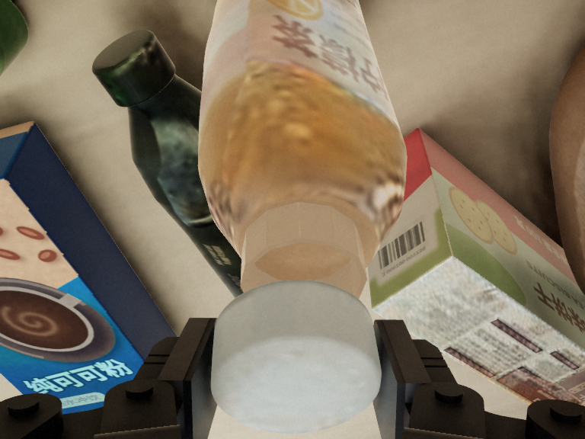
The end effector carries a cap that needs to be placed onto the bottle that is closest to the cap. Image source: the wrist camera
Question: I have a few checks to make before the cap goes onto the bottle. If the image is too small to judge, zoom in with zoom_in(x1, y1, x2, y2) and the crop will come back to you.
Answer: zoom_in(160, 189, 410, 439)
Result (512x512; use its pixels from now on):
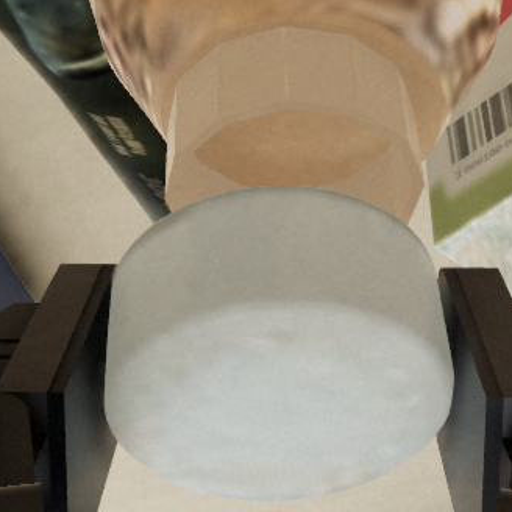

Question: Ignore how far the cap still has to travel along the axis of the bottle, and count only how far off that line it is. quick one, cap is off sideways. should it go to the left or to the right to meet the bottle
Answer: to the right

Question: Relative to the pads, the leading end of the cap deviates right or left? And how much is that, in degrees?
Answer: Left, 3.6°

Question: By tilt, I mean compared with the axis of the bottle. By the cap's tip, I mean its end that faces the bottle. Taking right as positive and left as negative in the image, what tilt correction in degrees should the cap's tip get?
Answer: 1.7°
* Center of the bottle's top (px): (294, 193)
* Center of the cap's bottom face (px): (273, 292)
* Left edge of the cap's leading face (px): (110, 301)
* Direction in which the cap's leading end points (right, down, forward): [-0.05, -0.66, 0.75]
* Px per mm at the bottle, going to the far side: 5.2
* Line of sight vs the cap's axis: 52.0°
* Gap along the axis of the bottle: 15.3 mm
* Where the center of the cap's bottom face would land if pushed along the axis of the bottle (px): (271, 195)
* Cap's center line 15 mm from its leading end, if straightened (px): (275, 402)
